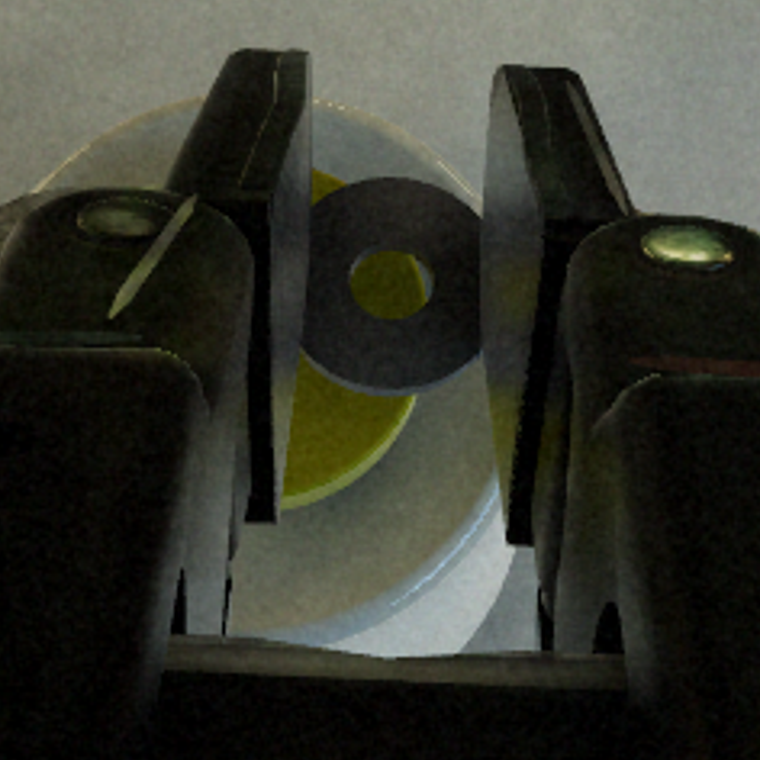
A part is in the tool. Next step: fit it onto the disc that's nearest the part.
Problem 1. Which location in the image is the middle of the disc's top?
(254, 323)

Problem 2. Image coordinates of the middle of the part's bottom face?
(390, 288)

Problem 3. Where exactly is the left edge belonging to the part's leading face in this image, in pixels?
(277, 286)

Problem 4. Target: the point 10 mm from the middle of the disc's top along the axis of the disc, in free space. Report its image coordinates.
(248, 299)

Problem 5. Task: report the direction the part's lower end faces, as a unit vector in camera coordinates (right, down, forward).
[-0.07, 0.43, 0.90]

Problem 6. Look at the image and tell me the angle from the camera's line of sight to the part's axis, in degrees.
22°

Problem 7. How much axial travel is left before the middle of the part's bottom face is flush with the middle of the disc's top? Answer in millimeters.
Unclear when looking along the axis: probably 24 to 41 mm. A look from the side would settle it.

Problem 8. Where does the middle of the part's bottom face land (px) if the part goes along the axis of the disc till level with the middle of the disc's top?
(382, 363)

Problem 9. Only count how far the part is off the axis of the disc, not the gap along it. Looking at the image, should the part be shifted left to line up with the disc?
Yes

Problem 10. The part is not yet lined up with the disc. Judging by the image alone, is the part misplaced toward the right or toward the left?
Toward the right

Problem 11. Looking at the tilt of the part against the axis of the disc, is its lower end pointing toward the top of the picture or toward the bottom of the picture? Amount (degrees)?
down, 7°

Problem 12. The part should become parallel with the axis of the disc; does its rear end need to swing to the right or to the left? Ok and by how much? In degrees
0°

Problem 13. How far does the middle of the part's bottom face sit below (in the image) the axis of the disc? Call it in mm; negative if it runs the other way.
4.0

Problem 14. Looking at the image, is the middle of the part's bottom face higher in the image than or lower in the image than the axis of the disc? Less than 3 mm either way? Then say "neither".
lower
